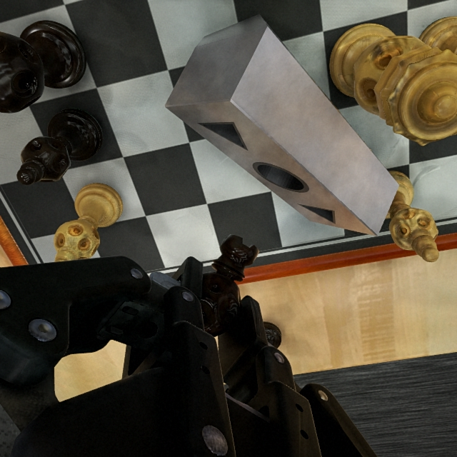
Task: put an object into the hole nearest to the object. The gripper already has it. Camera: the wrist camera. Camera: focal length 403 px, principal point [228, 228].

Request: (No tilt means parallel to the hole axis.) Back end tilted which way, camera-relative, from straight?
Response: Toward the camera.

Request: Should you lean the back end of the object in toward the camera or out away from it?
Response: away

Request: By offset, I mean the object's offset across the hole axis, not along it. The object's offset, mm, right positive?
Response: -2.6 mm

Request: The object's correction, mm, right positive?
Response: 2.6 mm

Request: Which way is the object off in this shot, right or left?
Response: It's off to the left.

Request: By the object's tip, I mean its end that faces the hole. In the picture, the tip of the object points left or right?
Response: right

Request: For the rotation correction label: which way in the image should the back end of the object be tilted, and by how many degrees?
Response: Right, 2°

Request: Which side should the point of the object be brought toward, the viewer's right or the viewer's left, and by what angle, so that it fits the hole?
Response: The viewer's left, 2°

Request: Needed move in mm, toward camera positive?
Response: 5.3 mm
